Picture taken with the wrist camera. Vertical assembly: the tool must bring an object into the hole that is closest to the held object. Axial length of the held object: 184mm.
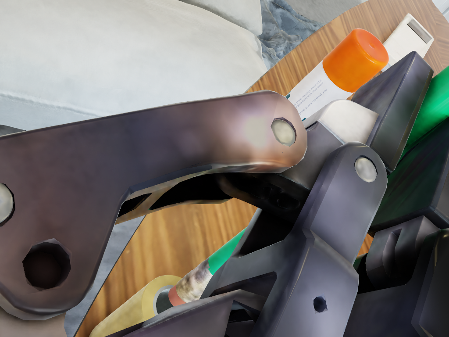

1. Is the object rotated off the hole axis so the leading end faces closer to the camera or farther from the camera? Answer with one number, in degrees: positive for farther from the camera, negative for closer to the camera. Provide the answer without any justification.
-8
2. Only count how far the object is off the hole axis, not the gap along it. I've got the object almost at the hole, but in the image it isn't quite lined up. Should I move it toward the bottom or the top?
bottom
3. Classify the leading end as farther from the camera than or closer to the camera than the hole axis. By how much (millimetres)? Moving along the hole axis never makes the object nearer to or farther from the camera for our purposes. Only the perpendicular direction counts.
Farther, 2.4 mm
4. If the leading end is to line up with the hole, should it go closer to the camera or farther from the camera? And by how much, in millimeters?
Closer, 2.4 mm
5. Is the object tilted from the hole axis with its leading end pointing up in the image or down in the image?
Down
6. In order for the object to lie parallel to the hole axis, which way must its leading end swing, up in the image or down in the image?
Up
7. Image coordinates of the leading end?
(176, 299)
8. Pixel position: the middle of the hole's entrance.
(174, 308)
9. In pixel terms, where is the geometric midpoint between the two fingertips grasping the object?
(417, 102)
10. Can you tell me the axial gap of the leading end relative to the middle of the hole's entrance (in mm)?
1.1 mm
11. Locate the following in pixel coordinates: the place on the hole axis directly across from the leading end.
(175, 307)
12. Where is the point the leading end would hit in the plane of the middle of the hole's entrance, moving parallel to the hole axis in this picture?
(175, 300)
